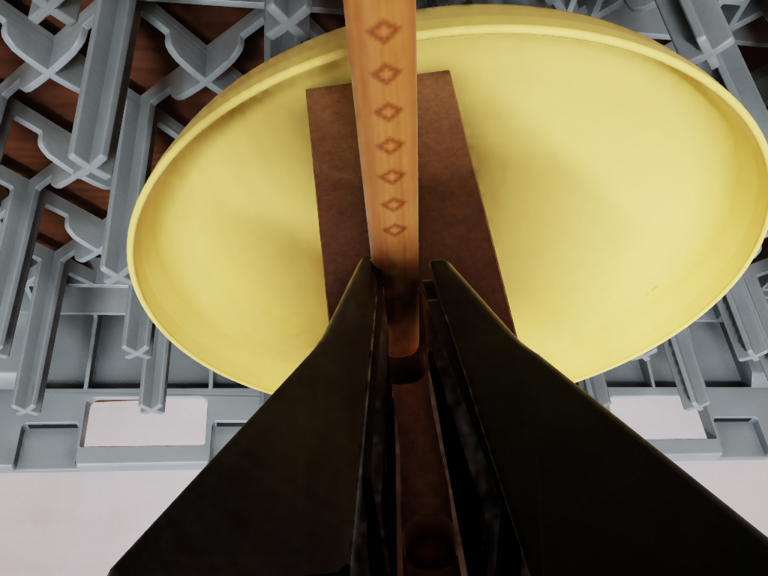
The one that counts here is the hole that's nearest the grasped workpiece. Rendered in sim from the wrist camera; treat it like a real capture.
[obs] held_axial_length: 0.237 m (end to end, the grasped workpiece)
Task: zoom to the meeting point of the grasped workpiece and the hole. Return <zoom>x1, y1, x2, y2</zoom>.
<zoom>330, 230, 500, 400</zoom>
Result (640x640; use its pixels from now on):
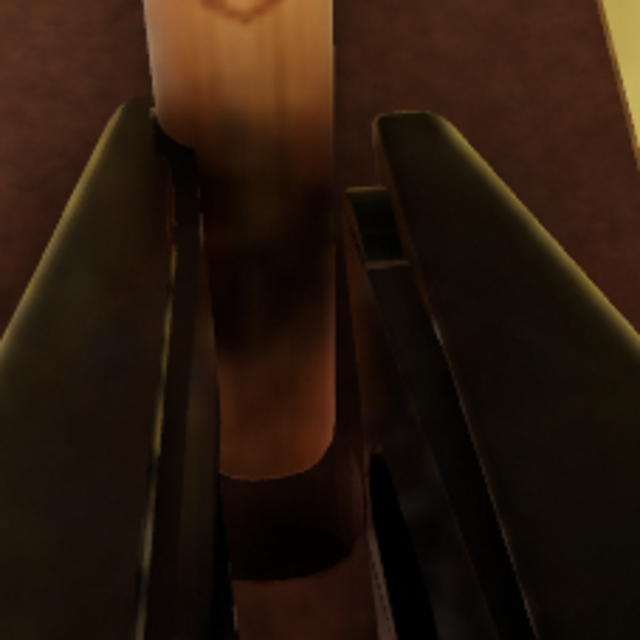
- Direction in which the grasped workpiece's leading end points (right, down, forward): [0.05, 0.54, 0.84]
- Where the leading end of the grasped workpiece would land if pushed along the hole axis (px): [265, 455]
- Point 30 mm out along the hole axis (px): [242, 167]
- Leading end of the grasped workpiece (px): [263, 425]
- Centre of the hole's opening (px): [272, 498]
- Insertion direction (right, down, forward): [0.06, 0.54, 0.84]
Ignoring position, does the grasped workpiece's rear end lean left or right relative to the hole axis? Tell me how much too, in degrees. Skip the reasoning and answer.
1° right
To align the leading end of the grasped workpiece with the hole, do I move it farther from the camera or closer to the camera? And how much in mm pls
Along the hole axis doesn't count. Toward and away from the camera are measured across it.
2 mm closer
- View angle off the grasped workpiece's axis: 29°
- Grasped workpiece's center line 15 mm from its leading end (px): [253, 266]
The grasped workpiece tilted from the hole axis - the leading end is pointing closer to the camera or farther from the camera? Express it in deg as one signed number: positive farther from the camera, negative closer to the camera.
0
